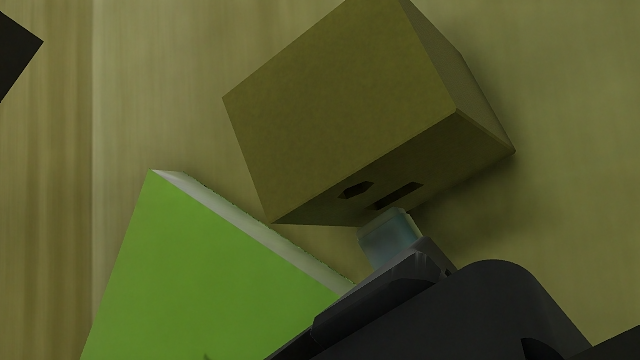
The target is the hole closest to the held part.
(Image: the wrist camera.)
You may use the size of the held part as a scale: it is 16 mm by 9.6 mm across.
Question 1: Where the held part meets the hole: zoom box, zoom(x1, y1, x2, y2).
zoom(290, 120, 440, 270)
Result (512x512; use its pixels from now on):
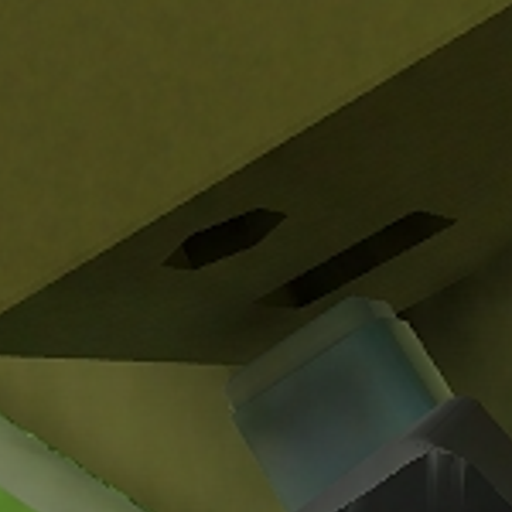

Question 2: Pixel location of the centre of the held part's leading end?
[301, 339]

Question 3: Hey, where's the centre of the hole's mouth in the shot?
[355, 262]

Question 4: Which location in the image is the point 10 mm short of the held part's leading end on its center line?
[361, 438]

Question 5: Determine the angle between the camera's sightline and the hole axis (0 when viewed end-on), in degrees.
76.2°

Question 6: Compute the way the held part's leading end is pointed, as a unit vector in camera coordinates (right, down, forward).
[-0.48, -0.82, 0.32]

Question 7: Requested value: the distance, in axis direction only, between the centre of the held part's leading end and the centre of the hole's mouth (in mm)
3.4 mm

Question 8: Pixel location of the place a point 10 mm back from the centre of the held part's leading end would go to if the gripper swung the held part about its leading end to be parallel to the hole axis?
[348, 444]

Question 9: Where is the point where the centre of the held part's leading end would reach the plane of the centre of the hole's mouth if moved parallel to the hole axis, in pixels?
[286, 305]

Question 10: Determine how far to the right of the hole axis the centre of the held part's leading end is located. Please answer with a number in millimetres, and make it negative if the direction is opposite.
-7.0

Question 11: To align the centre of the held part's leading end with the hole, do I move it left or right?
right

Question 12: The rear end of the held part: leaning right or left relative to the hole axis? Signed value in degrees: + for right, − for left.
7.0

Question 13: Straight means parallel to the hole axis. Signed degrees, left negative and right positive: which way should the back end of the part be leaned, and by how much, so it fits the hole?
-7.0°

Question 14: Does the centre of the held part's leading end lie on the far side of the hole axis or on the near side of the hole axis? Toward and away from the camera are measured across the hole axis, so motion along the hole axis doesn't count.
far side

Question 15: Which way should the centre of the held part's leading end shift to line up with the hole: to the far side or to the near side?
near side
